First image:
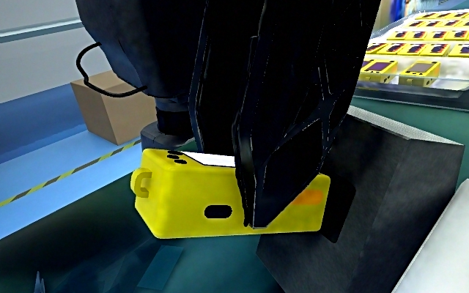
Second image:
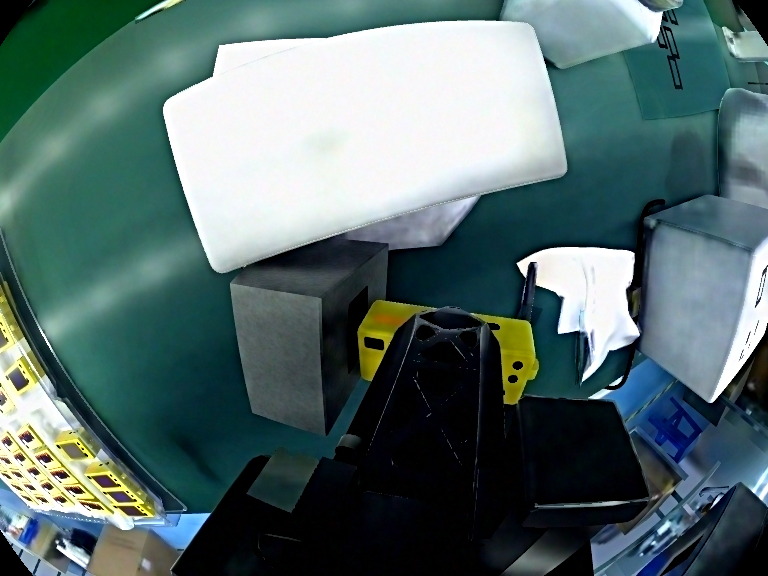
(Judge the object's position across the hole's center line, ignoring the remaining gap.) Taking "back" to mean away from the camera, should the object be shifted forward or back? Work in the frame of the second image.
forward
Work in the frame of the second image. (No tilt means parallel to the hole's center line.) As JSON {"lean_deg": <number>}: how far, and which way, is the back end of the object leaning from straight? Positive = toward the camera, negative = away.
{"lean_deg": 2}
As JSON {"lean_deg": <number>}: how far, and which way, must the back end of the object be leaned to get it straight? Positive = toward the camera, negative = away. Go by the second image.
{"lean_deg": -2}
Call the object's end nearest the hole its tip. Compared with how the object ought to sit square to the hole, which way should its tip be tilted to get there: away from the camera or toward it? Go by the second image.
Toward it
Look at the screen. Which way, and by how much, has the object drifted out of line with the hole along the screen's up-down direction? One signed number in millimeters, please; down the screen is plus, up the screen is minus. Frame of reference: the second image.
+3.5 mm
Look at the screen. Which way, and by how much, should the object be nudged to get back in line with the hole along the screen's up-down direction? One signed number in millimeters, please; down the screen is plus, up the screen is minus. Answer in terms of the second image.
-3.5 mm
